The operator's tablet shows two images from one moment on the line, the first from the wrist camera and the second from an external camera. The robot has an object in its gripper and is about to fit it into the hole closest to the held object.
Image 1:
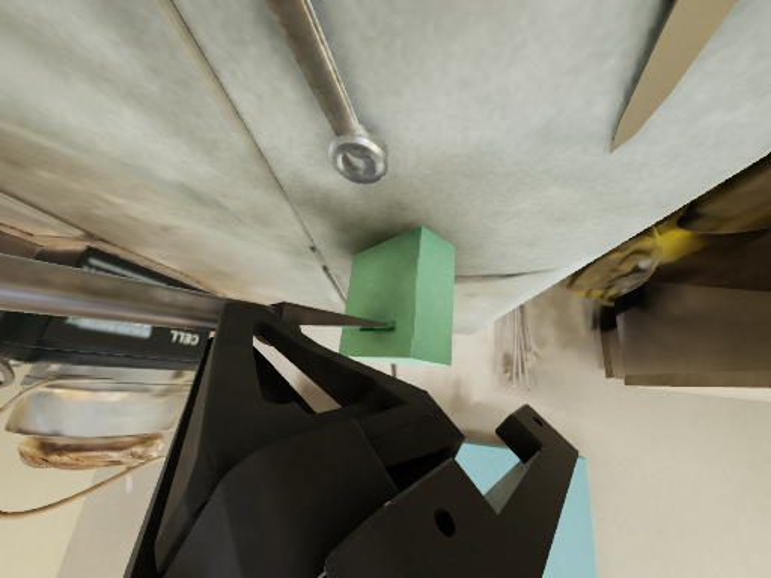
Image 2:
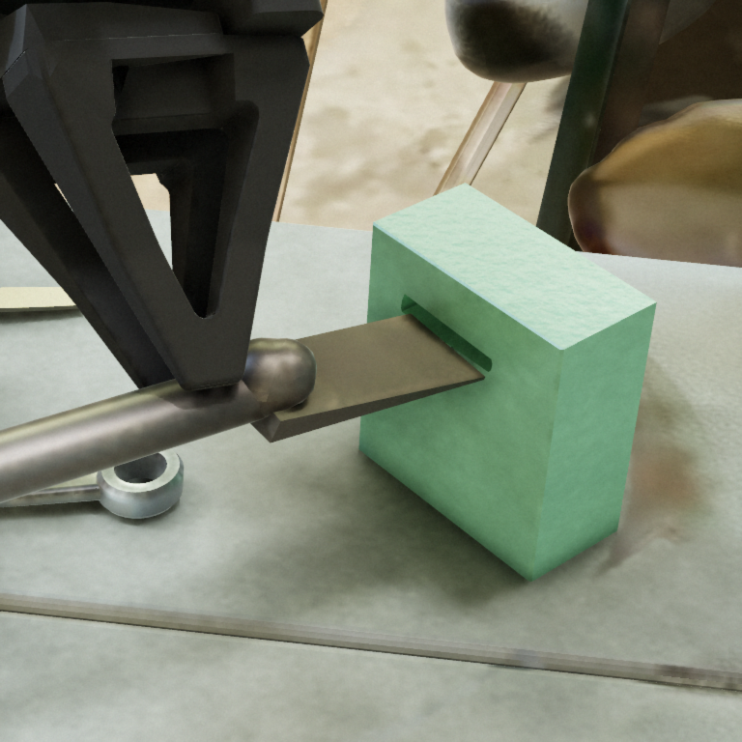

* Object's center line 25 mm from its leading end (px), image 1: [333, 321]
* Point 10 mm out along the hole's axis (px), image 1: [362, 324]
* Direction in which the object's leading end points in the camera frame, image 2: [0.80, -0.24, 0.55]
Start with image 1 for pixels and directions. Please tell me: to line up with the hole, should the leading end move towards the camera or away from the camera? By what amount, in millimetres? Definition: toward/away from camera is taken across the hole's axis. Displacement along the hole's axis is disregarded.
3.9 mm towards
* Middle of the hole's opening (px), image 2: [445, 332]
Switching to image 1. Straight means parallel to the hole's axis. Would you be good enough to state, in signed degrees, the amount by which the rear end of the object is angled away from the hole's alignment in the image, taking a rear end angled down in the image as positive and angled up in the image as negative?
+4.5°
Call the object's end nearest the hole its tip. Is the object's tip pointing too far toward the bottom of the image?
No
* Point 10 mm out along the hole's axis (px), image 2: [416, 346]
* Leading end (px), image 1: [368, 326]
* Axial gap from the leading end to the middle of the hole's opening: 3.2 mm
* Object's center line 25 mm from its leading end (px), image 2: [365, 369]
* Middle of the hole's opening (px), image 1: [376, 327]
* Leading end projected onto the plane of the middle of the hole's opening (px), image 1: [372, 327]
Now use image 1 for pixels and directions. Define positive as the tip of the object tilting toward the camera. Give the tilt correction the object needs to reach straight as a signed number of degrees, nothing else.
6.5
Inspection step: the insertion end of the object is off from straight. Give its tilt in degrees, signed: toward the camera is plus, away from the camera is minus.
-6.5°
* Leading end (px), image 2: [446, 345]
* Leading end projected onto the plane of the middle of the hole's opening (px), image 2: [456, 341]
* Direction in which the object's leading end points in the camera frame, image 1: [0.69, 0.20, 0.70]
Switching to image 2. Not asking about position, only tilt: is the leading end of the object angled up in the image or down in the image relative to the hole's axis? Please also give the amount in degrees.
7.8 degrees down
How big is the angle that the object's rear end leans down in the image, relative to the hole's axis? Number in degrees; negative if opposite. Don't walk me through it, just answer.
-7.8
